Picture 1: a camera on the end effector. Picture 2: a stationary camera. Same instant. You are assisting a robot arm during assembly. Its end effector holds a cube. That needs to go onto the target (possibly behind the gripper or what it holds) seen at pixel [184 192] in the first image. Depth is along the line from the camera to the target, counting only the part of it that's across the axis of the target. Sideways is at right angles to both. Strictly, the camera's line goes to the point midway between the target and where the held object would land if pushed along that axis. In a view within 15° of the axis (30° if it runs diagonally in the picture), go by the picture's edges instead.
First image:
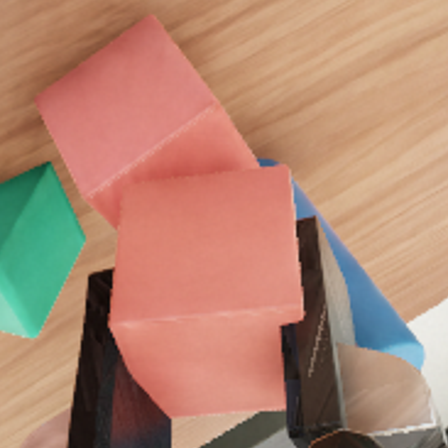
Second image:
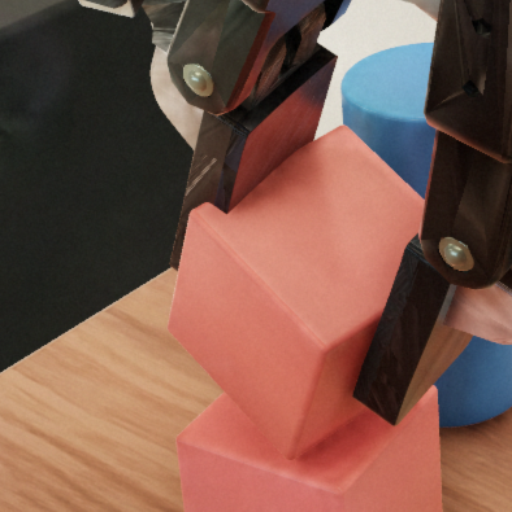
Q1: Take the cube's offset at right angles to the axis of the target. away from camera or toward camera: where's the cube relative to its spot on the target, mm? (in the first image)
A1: away from camera, 1.3 mm
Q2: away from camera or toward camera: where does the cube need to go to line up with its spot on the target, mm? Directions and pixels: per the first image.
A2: toward camera, 1.3 mm
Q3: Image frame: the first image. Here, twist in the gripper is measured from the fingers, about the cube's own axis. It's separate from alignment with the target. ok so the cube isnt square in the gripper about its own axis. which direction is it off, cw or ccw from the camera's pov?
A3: cw
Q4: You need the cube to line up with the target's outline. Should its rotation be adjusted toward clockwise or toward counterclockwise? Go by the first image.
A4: It should be adjusted toward counterclockwise.
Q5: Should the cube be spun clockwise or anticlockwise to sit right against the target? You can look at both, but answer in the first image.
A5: anticlockwise
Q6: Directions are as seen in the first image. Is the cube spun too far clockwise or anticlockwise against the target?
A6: clockwise
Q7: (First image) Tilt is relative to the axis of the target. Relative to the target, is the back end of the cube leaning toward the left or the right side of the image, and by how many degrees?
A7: Toward the left side, 23.6 degrees
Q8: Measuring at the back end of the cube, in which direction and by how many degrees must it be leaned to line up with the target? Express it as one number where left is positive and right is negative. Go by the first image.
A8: -23.6°
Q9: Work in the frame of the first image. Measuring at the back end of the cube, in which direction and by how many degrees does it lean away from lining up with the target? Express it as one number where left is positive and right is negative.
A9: +23.6°
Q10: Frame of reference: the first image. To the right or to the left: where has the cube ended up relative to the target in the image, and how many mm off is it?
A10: To the right, 1.5 mm
